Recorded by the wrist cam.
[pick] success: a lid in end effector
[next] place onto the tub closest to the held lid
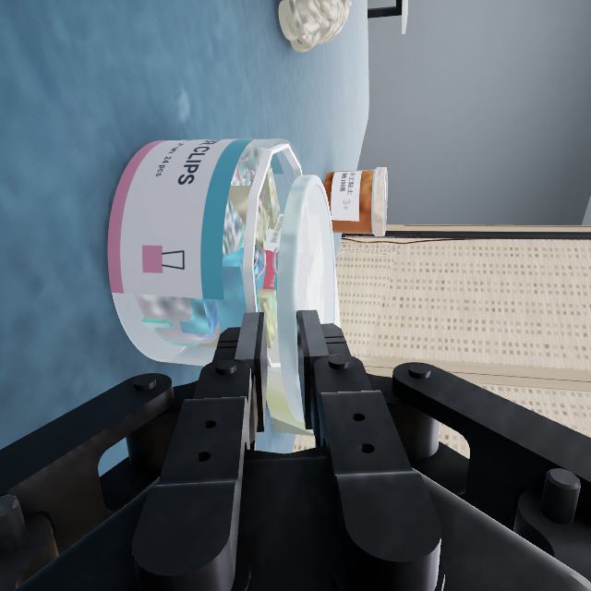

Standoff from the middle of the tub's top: 8.9 mm
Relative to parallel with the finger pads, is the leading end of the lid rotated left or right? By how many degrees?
75.9° left
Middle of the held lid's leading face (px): (306,298)
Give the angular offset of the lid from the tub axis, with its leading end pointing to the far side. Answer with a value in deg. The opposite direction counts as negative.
-1.1
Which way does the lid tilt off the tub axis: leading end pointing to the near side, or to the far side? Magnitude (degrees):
1.1° to the near side
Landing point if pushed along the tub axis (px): (286,297)
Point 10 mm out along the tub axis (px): (310,261)
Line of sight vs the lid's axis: 79.1°
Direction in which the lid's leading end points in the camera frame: [-0.98, 0.00, 0.21]
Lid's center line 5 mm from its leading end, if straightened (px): (317,298)
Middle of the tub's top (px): (287,260)
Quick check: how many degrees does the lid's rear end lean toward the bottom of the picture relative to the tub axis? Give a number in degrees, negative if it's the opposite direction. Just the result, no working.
-2.1
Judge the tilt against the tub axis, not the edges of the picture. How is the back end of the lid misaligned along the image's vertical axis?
Tilted up
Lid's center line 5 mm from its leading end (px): (318,298)
